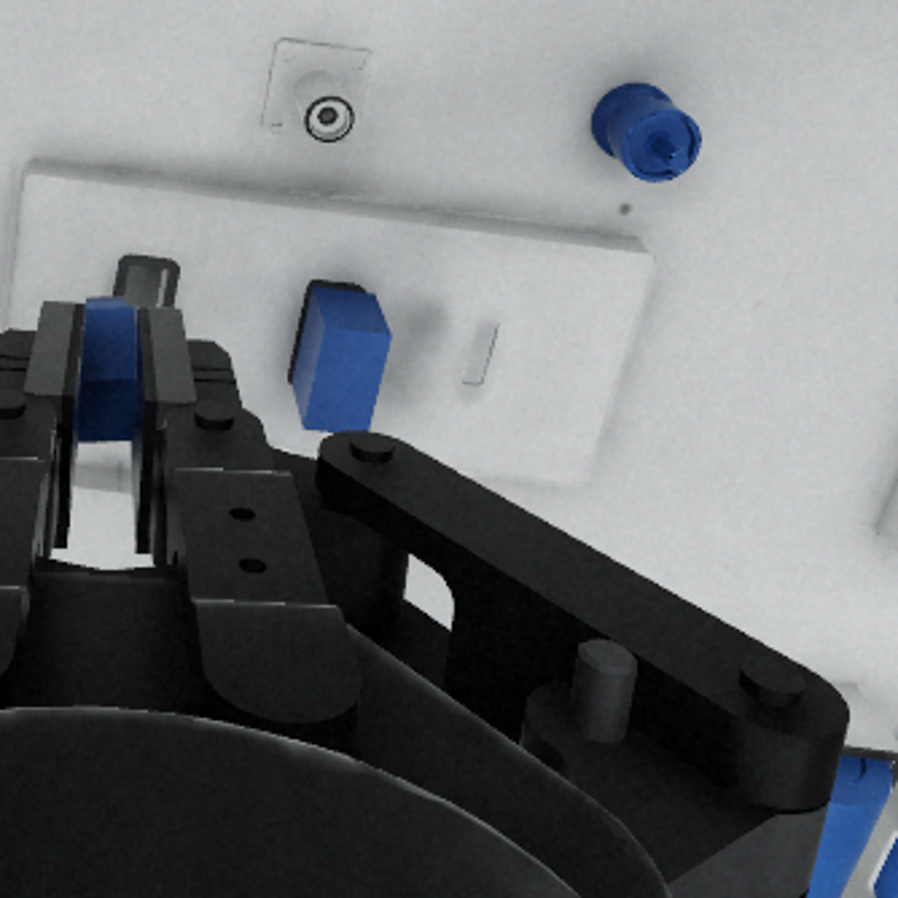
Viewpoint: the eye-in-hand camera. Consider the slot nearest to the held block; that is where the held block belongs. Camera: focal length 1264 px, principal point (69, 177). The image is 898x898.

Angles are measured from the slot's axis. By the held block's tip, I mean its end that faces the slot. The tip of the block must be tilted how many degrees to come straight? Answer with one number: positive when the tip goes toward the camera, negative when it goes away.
+9°
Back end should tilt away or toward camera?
away
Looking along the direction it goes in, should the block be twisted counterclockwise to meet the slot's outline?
No.
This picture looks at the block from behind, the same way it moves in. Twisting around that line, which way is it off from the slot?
Counterclockwise.
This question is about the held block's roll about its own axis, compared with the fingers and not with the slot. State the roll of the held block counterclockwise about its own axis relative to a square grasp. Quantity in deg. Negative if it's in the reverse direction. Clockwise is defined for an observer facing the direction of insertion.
6
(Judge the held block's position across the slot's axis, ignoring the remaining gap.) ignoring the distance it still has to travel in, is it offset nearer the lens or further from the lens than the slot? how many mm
nearer the lens, 8 mm
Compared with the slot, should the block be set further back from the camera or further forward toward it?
Further back
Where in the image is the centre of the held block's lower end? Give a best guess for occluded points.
(107, 347)
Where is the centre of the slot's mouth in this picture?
(141, 313)
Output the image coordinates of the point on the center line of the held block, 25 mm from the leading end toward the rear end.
(107, 407)
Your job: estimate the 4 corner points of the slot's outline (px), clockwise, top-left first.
(128, 264), (169, 269), (153, 360), (114, 355)
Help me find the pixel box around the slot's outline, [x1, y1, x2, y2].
[114, 264, 169, 360]
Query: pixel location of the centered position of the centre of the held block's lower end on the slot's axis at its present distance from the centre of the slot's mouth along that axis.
(143, 388)
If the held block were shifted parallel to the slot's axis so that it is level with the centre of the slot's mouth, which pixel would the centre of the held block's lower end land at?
(110, 275)
